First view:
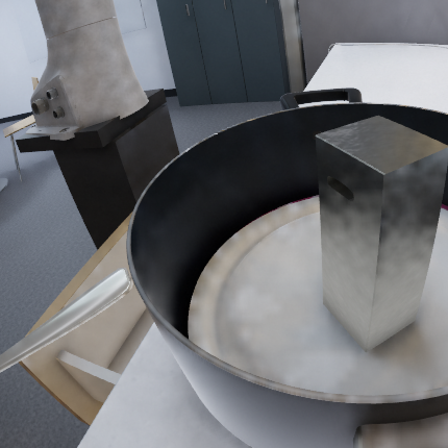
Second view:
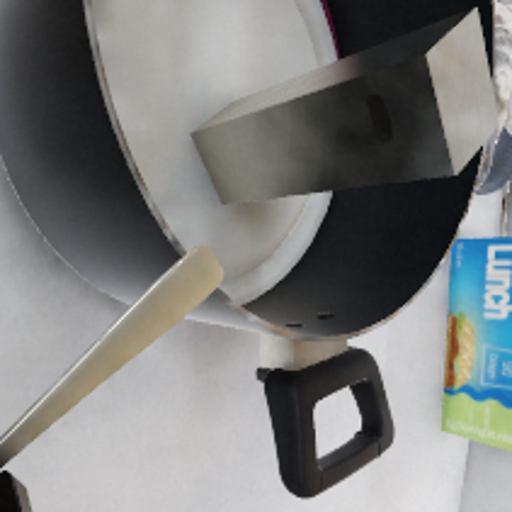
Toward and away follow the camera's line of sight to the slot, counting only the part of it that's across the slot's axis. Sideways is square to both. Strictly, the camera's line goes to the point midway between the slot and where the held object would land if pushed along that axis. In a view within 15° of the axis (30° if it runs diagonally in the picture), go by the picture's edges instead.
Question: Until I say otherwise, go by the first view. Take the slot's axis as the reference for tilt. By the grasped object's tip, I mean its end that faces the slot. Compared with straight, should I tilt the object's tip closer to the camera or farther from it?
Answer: Farther from the camera.
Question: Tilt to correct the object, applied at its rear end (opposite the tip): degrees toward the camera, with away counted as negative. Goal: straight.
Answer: 2°
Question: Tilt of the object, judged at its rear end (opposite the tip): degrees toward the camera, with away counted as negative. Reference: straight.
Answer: -2°
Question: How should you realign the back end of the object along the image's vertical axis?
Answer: Tilt it up
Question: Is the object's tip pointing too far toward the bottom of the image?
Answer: No
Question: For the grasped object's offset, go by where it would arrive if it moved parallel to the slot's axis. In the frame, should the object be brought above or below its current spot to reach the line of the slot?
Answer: Above
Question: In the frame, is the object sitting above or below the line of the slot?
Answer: Below
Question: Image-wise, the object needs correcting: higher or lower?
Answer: Higher
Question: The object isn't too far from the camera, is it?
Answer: Yes, it is.
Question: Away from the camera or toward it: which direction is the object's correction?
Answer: Toward the camera.
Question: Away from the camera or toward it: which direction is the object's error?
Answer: Away from the camera.
